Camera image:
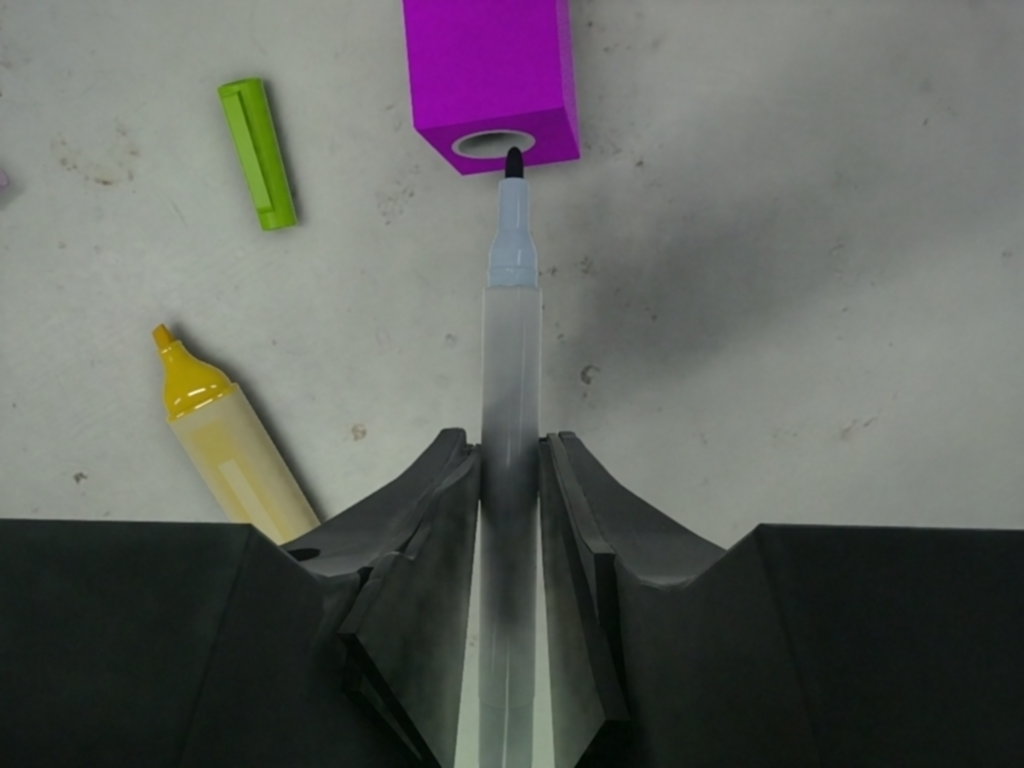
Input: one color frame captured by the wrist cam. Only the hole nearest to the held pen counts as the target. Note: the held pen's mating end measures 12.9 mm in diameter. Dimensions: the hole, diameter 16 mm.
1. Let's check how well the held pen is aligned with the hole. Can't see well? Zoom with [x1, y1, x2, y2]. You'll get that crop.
[410, 50, 680, 320]
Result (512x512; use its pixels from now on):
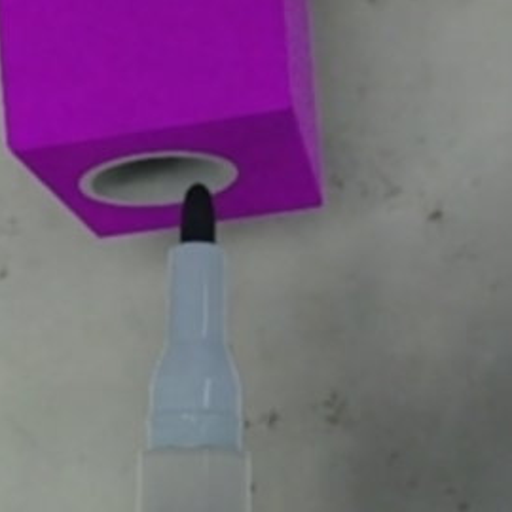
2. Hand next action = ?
Tilt the held pen's back end 6° to the right, pivoting on its leading end. Shift the held pen 4.6 mm to the left and 3.5 mm away from the viewer. Then guide it straight in.
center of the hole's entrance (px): [158, 180]
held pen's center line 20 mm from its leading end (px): [195, 357]
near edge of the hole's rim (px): [155, 157]
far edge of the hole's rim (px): [161, 201]
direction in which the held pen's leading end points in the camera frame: [0.02, -1.00, -0.03]
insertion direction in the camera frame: [-0.08, -1.00, -0.03]
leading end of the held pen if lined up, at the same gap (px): [159, 196]
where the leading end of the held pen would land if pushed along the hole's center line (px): [197, 167]
